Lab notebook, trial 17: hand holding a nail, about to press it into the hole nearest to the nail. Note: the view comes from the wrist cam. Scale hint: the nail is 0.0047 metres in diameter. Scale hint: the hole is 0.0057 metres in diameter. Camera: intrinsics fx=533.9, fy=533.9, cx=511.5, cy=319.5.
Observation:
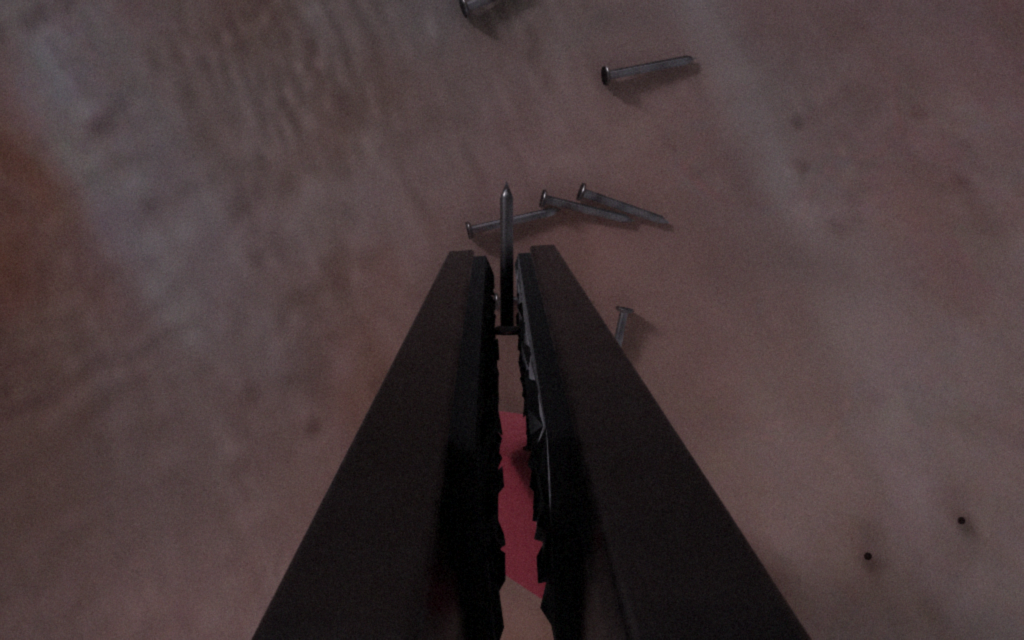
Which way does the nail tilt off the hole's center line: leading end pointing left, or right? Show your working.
Leading end at (507, 333)
20 mm back along its center line: (506, 207)
If it were straight, that would be at (489, 210)
The difference has a component of 17.4 px right
At about 6.28 px/mm, that's 17.4 / 6.28 = 2.8 mm
Its tail end leans asin(2.8 / 20) = 8° that way, so its leading end points left
Answer: Left

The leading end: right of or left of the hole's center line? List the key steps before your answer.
Leading end at (507, 333), hole at (538, 446)
Gap along the axis ≈ 19.5 mm
Pushed straight in, it lands at (524, 453)
Its miss has a component of 15.7 px left
Scale that way ≈ 6.08 px/mm
Offset = 15.7 / 6.08 = 2.6 mm
Answer: Left

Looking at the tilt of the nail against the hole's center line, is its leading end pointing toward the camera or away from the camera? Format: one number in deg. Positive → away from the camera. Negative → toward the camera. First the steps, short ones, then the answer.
If it were straight, the nail would be seen about 88° from end-on
It's seen about 83° from end-on
Its tail end leans 88 - 83 = 5° toward the camera, so its leading end points away from the camera
Answer: 5

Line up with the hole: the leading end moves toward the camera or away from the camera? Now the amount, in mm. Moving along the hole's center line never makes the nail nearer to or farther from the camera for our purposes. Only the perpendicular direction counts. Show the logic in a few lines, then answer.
Leading end at (507, 333), hole at (538, 446)
Gap along the axis ≈ 19.5 mm
Pushed straight in, it lands at (524, 453)
Its miss has a component of 4.7 px toward the camera
Scale that way ≈ 1.54 px/mm
Offset = 4.7 / 1.54 = 3.1 mm
Answer: Away, 3.1 mm
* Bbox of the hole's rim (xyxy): [522, 441, 555, 451]
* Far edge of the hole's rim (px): (538, 442)
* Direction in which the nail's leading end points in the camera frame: [0.00, 1.00, 0.09]
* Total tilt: 9 deg
